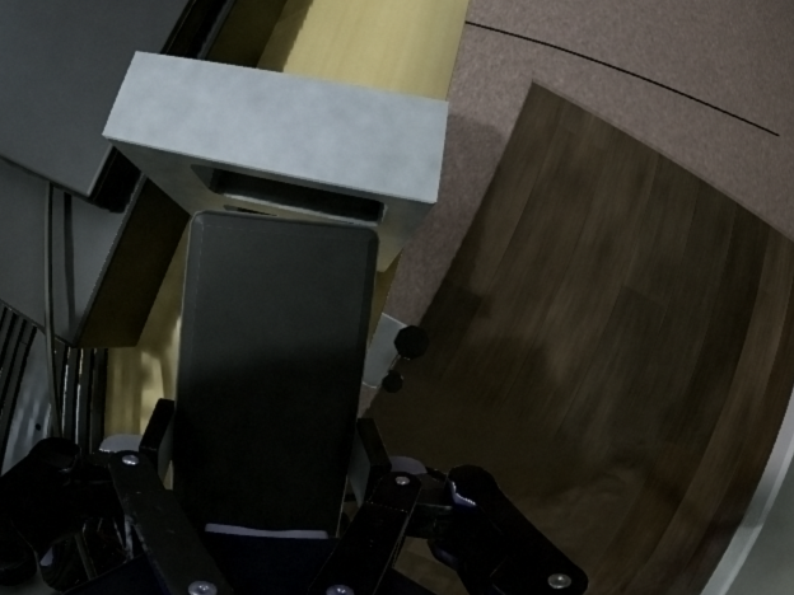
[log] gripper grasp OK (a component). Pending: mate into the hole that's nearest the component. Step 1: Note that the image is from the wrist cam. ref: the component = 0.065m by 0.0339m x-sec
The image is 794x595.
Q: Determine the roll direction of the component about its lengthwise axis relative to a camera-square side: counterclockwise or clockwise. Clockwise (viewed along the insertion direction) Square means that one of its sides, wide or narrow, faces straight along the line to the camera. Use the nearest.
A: Clockwise
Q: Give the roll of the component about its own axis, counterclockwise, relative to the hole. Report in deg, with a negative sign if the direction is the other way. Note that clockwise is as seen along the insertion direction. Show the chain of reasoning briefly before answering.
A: Across its leading end, its midline runs from (200, 207) to (369, 225)
Matched to the hole, that would run from (203, 207) to (371, 225)
So it's rolled about 11° clockwise
Answer: -11
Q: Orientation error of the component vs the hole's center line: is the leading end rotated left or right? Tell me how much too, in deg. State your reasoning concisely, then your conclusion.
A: Leading end at (285, 217)
50 mm back along its center line: (271, 350)
If it were straight, that would be at (251, 352)
The difference has a component of 19.2 px right
At about 2.82 px/mm, that's 19.2 / 2.82 = 6.8 mm
Its rear end leans asin(6.8 / 50) = 8° that way, so its leading end points left
Answer: Left, 8°
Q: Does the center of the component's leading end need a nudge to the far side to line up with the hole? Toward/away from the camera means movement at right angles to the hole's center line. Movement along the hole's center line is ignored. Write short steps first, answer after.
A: Leading end at (285, 217), hole at (289, 198)
Gap along the axis ≈ 6.6 mm
Pushed straight in, it lands at (289, 200)
Its miss has a component of 2.0 px to the far side
Scale that way ≈ 0.67 px/mm
Offset = 2.0 / 0.67 = 3.0 mm
Answer: No
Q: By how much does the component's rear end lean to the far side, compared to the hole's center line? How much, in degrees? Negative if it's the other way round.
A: 13
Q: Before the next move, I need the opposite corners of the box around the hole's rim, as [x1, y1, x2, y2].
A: [185, 161, 389, 228]
